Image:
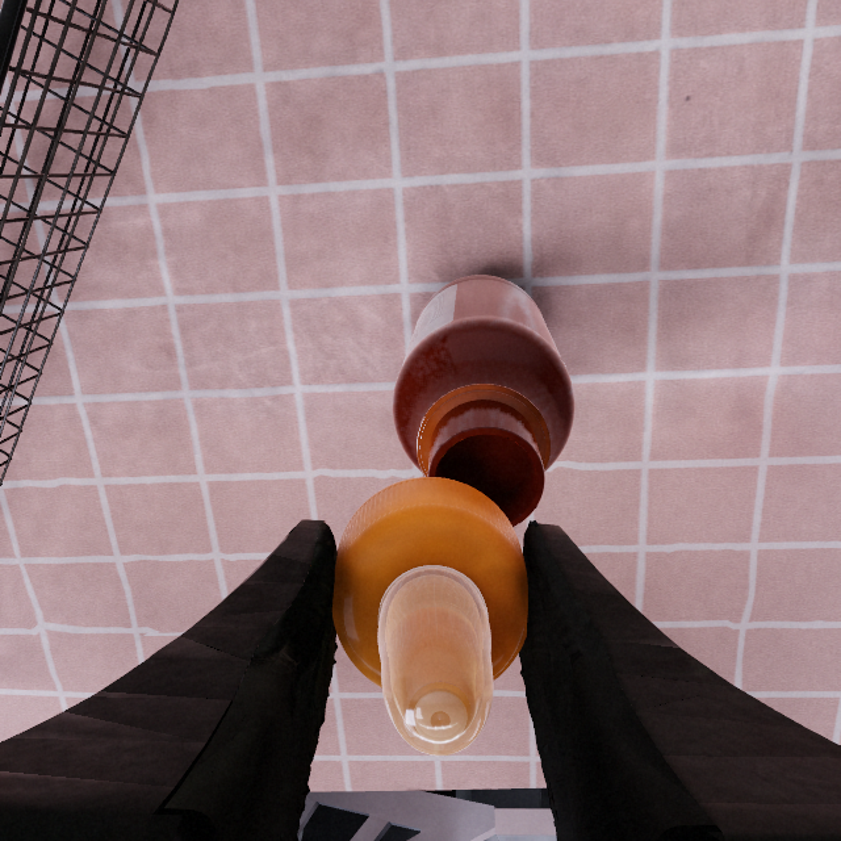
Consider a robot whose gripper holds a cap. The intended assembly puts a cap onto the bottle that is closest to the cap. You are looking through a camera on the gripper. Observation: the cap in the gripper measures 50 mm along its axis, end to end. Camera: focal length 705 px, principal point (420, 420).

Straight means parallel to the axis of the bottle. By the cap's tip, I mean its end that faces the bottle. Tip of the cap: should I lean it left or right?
Right.
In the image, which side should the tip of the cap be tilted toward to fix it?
Right
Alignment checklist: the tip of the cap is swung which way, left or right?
left
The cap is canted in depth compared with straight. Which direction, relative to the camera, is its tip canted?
Away from the camera
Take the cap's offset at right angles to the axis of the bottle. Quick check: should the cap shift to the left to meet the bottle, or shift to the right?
It should shift to the right.
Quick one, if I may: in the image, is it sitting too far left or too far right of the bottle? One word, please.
left
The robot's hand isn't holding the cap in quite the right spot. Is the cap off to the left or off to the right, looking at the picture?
It's off to the left.
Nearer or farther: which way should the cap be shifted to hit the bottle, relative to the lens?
Nearer
